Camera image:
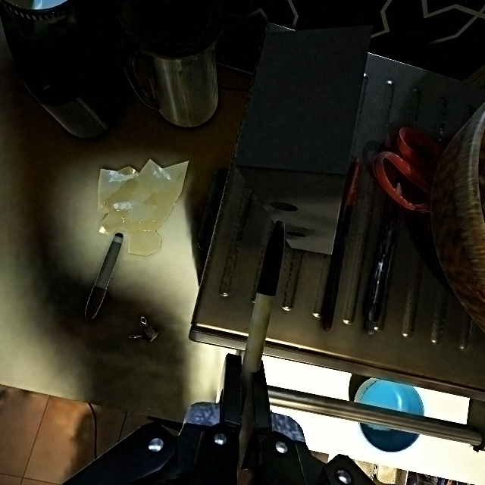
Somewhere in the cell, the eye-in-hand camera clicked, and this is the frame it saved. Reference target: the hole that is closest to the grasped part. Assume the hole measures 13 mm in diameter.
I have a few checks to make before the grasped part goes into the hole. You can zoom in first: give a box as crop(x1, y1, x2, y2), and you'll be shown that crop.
crop(220, 190, 320, 290)
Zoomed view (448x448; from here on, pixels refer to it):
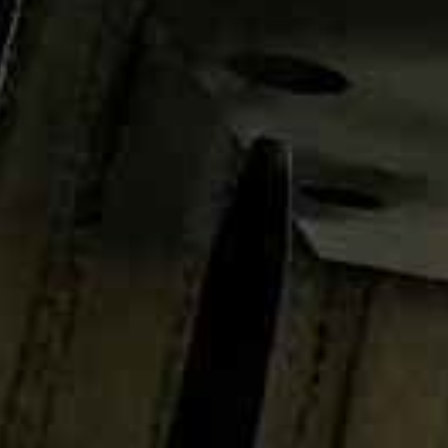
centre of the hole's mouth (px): x=285, y=74
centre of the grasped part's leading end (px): x=272, y=141
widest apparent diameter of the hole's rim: 128 px
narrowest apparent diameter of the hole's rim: 35 px
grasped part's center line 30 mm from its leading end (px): x=213, y=427
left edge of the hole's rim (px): x=223, y=62
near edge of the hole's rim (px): x=289, y=56
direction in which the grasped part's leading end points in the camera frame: [0.21, -0.97, 0.10]
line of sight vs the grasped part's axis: 79°

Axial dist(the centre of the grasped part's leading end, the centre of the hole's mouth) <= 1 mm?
no
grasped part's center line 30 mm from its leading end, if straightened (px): x=213, y=427
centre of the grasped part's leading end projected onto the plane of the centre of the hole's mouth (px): x=285, y=79
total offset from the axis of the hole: 1.7 mm
